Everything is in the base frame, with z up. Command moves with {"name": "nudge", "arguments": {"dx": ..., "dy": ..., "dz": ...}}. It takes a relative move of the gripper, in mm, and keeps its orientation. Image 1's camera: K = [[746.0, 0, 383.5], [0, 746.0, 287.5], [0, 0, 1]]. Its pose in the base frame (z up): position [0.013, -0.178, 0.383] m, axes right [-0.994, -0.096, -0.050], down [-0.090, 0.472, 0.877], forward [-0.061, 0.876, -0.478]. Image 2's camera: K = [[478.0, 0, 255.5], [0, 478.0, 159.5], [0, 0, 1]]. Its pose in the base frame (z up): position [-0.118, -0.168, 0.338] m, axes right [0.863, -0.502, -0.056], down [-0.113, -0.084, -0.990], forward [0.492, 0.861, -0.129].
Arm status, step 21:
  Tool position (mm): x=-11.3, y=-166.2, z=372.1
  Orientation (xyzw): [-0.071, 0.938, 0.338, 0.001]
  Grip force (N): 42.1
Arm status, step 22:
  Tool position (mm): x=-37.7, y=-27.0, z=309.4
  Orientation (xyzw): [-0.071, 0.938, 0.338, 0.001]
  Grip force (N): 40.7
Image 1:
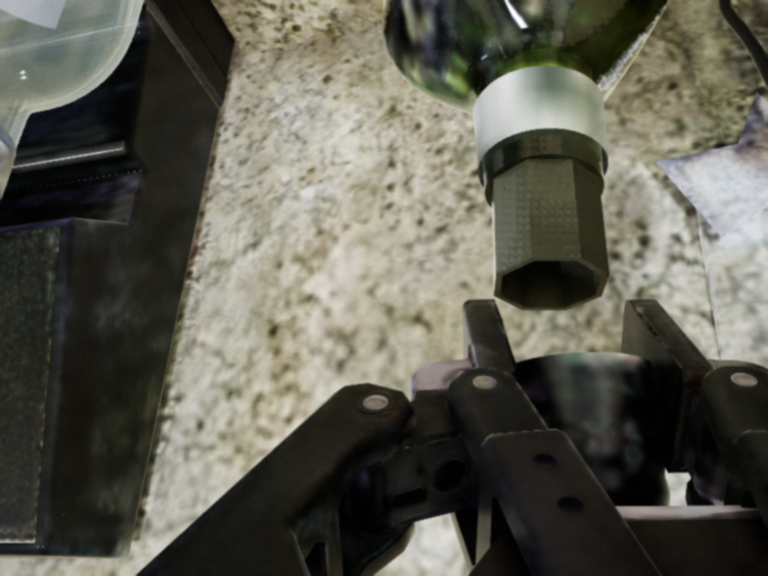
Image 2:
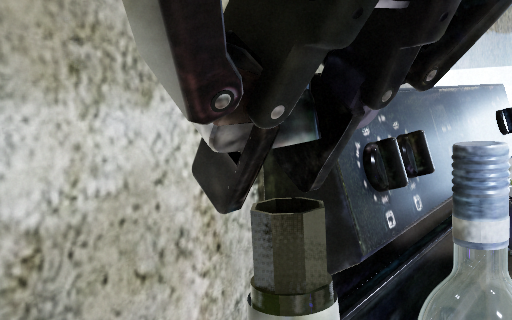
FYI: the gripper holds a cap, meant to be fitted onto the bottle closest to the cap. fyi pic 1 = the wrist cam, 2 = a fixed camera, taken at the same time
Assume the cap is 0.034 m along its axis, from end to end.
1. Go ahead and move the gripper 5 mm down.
{"name": "nudge", "arguments": {"dx": 0.0, "dy": 0.0, "dz": -5.0}}
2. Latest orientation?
[-0.071, 0.938, 0.338, 0.001]
